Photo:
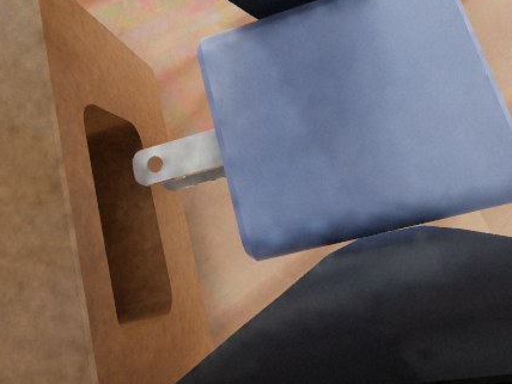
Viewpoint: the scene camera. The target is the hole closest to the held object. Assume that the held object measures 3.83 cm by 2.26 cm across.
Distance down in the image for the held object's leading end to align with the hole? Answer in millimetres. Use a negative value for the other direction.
6
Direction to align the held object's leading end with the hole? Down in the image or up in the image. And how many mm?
6 mm down
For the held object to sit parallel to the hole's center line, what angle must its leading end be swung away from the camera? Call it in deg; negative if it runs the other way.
-0.7
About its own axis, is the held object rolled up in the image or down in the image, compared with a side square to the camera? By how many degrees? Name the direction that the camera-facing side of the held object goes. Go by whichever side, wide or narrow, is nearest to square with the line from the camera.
12.2° up
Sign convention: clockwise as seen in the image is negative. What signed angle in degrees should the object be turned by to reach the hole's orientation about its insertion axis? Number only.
2.2
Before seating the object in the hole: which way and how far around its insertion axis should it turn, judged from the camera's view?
counterclockwise 2.2°
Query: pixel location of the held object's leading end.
(149, 174)
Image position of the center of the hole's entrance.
(132, 213)
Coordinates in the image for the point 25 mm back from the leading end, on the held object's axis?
(278, 138)
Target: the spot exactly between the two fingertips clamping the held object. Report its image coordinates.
(340, 126)
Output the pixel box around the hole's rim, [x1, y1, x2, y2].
[79, 97, 175, 349]
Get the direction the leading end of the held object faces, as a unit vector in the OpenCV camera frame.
[-0.95, 0.27, 0.16]
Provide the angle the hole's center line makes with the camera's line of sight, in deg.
66.2
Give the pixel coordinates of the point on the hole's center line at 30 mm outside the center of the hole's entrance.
(288, 172)
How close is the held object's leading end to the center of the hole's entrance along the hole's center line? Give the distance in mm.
5 mm
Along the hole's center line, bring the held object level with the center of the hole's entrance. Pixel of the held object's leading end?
(125, 181)
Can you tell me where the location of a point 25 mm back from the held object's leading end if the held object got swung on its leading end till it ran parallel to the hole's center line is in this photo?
(279, 139)
